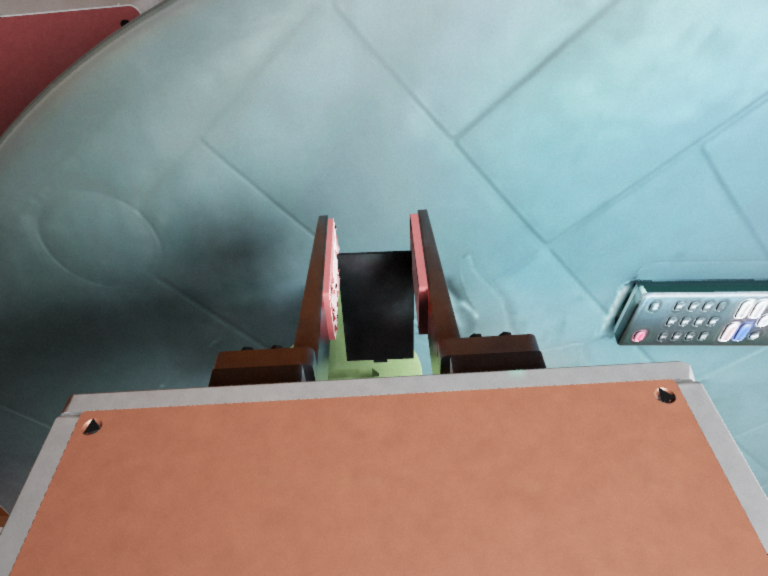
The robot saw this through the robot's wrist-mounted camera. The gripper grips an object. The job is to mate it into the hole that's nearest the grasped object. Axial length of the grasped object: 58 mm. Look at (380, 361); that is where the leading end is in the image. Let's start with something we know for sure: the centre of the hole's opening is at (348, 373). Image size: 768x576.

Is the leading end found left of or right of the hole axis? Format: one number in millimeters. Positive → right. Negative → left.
15.3

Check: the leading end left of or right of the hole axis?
Right

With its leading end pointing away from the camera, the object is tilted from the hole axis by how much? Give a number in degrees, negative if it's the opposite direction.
-3

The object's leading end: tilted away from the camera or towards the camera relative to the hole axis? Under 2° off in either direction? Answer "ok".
Towards

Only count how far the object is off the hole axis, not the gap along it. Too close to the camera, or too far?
Too close.

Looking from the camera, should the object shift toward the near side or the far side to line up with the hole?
Far side

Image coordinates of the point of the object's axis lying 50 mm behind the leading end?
(375, 267)

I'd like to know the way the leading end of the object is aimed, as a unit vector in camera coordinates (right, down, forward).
[0.03, 0.79, 0.61]

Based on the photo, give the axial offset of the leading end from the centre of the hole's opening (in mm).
29.7 mm

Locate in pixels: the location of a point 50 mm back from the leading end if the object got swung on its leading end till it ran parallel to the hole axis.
(376, 270)

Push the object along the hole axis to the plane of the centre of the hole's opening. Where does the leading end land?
(382, 404)

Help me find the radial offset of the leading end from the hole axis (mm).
25.9 mm
